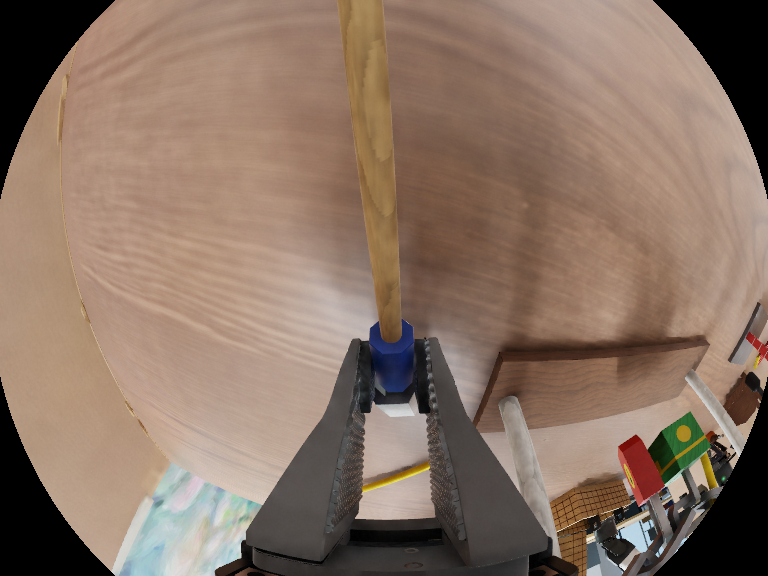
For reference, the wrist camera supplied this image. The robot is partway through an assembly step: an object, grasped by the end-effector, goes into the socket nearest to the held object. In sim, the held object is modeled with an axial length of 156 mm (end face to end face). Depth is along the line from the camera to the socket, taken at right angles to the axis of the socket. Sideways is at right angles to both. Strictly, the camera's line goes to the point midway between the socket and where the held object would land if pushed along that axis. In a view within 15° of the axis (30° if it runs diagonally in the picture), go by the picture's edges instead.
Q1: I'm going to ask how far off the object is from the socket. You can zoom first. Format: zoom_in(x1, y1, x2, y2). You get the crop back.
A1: zoom_in(330, 330, 440, 440)
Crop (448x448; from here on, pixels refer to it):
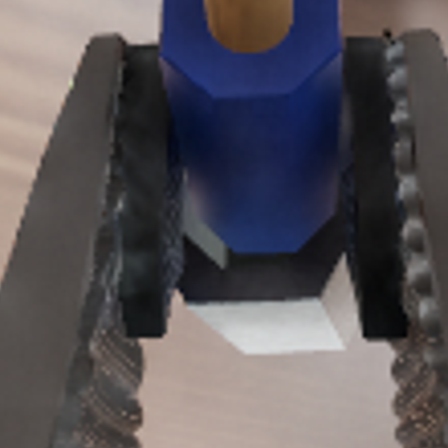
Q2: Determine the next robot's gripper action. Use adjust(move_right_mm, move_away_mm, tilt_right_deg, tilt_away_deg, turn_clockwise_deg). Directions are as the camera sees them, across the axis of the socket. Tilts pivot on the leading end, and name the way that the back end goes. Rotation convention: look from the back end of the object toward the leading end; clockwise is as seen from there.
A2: adjust(-1.6, 1.1, -9, -5, 0)
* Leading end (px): [265, 191]
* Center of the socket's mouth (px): [250, 195]
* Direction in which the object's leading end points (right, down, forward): [0.07, 0.67, 0.74]
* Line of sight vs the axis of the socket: 17°
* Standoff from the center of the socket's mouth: 2.3 mm
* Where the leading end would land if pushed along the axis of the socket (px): [268, 197]
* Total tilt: 10°
